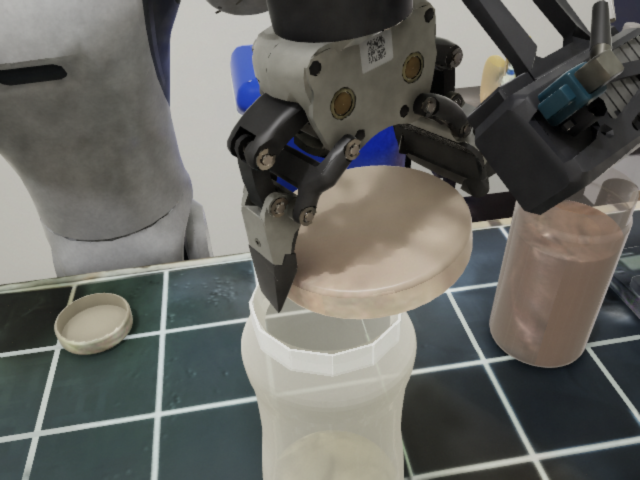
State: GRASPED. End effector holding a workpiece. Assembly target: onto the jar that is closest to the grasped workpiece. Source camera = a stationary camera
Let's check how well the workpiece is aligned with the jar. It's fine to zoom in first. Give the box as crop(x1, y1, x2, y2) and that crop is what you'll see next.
crop(230, 100, 570, 440)
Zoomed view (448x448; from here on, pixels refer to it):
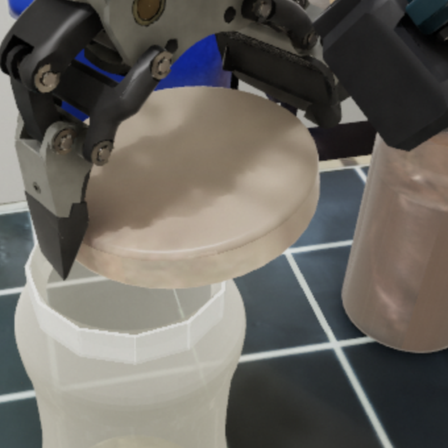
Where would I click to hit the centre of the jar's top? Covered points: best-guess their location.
[127, 260]
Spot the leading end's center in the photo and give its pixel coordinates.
[182, 193]
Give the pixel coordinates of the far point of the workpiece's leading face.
[178, 118]
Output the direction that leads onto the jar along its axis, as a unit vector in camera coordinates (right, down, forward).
[0.03, 0.80, 0.60]
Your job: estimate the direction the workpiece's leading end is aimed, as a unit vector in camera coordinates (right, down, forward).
[0.16, 0.77, 0.62]
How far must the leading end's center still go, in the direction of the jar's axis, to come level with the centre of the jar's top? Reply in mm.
12 mm
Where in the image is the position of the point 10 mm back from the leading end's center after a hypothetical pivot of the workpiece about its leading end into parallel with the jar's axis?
[182, 173]
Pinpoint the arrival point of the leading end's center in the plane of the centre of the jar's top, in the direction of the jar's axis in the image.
[181, 217]
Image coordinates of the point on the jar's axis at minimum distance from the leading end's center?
[126, 235]
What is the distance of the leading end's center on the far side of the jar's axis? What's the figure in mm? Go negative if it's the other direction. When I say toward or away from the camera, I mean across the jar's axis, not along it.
26
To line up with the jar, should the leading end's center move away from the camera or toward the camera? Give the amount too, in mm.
26 mm toward
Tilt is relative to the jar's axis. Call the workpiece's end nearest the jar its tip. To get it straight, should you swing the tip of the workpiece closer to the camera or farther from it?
closer
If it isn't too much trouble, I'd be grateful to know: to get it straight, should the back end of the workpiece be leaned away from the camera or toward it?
Away
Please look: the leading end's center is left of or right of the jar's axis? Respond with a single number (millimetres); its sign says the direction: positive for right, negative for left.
21
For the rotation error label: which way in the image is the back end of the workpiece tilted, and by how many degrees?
Left, 7°
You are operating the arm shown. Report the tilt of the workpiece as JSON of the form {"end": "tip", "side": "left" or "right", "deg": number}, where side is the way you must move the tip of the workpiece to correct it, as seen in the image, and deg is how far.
{"end": "tip", "side": "left", "deg": 7}
